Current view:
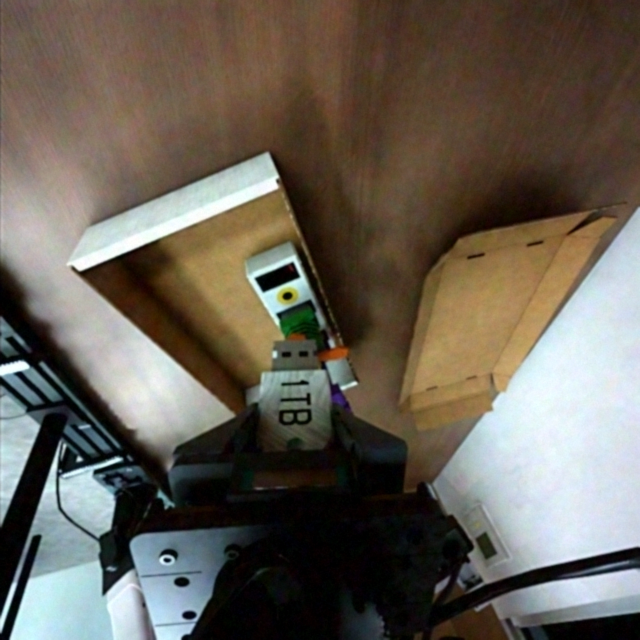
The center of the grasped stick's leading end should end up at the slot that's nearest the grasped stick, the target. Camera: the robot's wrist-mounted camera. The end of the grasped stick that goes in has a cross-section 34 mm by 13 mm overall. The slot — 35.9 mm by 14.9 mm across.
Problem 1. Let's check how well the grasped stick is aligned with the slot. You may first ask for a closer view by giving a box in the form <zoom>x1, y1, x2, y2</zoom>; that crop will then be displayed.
<zoom>120, 200, 440, 520</zoom>
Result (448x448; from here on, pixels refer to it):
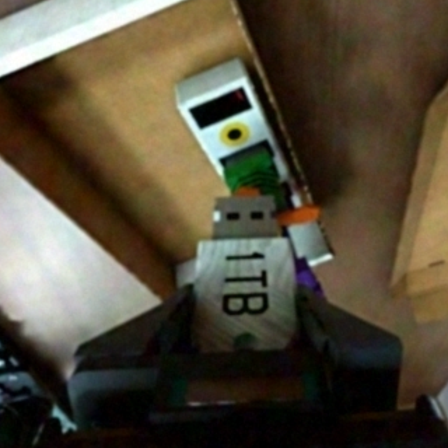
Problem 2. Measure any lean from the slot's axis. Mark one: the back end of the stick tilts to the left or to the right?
left
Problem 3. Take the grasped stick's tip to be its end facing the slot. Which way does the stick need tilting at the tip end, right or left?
Left
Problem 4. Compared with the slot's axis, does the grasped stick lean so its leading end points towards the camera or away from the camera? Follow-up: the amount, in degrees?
9 deg away
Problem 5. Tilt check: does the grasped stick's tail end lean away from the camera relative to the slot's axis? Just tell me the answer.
no
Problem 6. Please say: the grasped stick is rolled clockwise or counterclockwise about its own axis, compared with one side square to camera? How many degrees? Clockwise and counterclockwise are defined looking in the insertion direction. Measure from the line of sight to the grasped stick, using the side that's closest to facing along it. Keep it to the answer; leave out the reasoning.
1 deg counterclockwise
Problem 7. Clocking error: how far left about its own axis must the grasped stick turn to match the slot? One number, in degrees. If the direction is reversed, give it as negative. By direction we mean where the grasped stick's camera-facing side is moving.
20
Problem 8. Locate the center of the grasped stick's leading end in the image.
[245, 203]
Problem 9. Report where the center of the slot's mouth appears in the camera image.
[221, 108]
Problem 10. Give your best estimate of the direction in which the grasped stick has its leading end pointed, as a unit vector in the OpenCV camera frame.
[-0.07, -0.59, 0.80]
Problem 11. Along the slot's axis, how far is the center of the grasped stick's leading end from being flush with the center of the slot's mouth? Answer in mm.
93.5 mm
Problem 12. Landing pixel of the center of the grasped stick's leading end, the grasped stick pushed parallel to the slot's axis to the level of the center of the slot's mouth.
[220, 108]
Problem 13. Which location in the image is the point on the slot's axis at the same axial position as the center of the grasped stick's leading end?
[245, 202]
